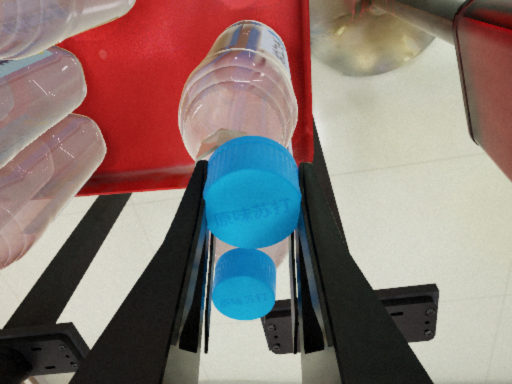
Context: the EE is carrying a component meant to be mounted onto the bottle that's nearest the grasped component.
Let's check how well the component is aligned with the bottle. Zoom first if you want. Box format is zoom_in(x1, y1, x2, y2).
zoom_in(150, 50, 350, 250)
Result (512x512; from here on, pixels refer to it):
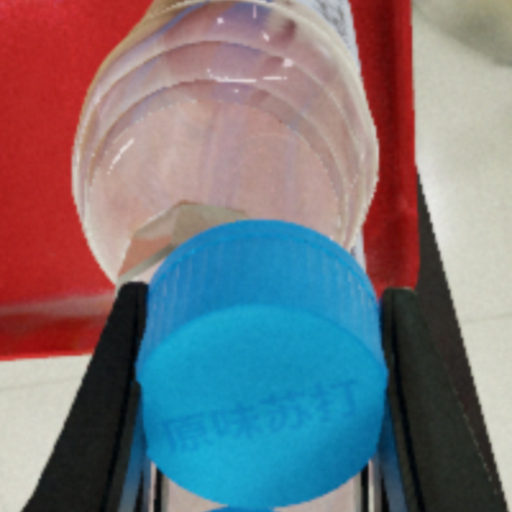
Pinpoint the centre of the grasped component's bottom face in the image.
x=259, y=326
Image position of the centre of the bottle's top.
x=193, y=321
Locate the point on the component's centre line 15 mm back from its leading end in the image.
x=261, y=394
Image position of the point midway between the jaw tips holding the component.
x=260, y=318
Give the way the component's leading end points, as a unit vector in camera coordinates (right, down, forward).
[-0.02, -0.57, 0.82]
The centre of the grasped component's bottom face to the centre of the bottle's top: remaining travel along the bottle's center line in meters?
0.0149 m
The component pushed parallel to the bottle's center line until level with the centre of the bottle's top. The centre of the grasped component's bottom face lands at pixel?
x=264, y=275
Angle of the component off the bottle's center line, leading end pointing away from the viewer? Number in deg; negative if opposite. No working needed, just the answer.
-2.1
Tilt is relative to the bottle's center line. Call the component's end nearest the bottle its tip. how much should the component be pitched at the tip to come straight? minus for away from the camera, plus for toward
-2.1°
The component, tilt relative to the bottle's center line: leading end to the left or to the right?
left
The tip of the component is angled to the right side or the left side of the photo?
It is angled to the left side.
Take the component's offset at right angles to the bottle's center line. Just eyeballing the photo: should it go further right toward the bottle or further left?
It should go further left.
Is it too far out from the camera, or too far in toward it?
Too far in toward the camera, 9.4 mm.
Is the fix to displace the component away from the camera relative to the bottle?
Yes
